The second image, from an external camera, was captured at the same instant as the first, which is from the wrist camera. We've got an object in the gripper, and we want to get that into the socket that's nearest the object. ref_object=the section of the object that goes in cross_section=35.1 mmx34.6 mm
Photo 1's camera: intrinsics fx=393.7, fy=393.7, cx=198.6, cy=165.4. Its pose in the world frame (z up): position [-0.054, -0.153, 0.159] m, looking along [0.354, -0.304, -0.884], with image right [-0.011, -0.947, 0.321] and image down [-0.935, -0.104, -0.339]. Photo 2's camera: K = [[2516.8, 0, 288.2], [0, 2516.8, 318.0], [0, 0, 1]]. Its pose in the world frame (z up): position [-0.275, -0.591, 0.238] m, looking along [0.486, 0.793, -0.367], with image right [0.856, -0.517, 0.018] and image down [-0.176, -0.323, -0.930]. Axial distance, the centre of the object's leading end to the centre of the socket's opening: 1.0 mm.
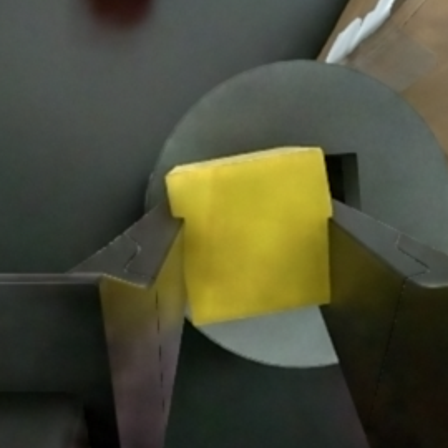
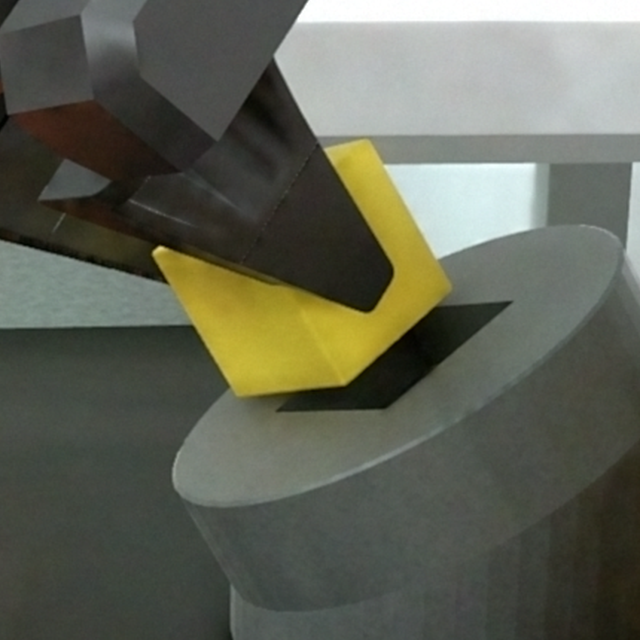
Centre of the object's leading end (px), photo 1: [240, 211]
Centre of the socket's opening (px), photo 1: [301, 216]
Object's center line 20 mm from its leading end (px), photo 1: [247, 224]
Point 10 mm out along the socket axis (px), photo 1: [310, 222]
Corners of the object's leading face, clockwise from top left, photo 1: [174, 166], [287, 146], [305, 255], [194, 275]
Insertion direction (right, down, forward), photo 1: [0.00, -0.04, 1.00]
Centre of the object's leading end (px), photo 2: [345, 346]
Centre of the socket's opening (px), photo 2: [392, 357]
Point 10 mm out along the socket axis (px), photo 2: [368, 313]
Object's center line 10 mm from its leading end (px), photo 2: [321, 304]
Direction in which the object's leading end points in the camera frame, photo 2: [0.49, 0.83, 0.27]
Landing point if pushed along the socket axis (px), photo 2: [348, 350]
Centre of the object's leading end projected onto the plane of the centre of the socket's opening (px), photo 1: [240, 211]
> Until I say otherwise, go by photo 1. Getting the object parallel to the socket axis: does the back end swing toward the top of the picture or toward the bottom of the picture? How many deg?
1° up
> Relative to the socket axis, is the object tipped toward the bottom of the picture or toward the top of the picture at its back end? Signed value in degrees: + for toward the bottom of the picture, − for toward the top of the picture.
+1
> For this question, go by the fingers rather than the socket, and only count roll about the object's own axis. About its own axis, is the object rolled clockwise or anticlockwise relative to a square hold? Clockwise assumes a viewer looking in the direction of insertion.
Anticlockwise
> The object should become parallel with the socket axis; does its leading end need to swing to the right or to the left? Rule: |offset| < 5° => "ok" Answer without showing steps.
ok
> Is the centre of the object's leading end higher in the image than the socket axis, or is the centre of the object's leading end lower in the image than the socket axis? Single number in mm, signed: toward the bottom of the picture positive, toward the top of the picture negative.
-1.7
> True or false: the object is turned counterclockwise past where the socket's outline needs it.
True
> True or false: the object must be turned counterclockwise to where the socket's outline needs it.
False
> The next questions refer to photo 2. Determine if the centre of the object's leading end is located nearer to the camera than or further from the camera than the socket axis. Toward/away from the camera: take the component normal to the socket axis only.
Further
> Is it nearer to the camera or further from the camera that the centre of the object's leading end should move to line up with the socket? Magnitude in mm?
18.1 mm nearer
